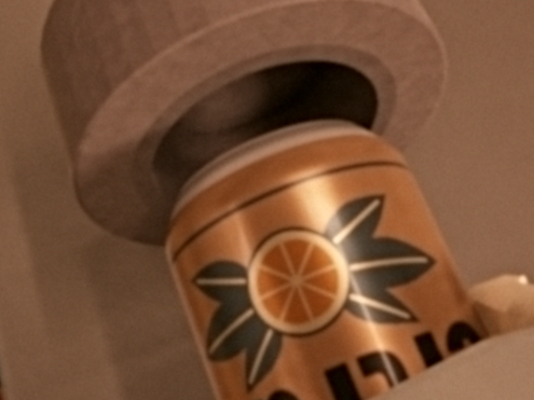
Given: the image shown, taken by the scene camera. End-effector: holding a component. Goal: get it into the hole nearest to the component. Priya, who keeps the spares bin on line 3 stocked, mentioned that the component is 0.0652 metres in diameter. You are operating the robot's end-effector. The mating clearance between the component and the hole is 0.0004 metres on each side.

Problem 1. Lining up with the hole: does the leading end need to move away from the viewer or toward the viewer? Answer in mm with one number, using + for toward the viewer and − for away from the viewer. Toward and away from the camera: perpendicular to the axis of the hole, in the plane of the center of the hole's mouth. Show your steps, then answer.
Leading end at [270, 172], hole at [267, 144]
Gap along the axis ≈ 12.6 mm
Pushed straight in, it lands at [254, 135]
Its miss has a component of 13.4 px toward the viewer
Scale that way ≈ 1.97 px/mm
Offset = 13.4 / 1.97 = 6.8 mm
Answer: -6.8
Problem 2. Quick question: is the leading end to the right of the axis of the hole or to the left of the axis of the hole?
Left
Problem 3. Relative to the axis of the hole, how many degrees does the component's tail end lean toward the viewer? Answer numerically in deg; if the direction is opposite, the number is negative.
-10
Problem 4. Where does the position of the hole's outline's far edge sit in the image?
[289, 196]
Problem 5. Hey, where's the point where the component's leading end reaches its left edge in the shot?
[176, 212]
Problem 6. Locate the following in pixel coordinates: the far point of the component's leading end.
[283, 200]
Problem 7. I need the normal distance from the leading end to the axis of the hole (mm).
7.2 mm
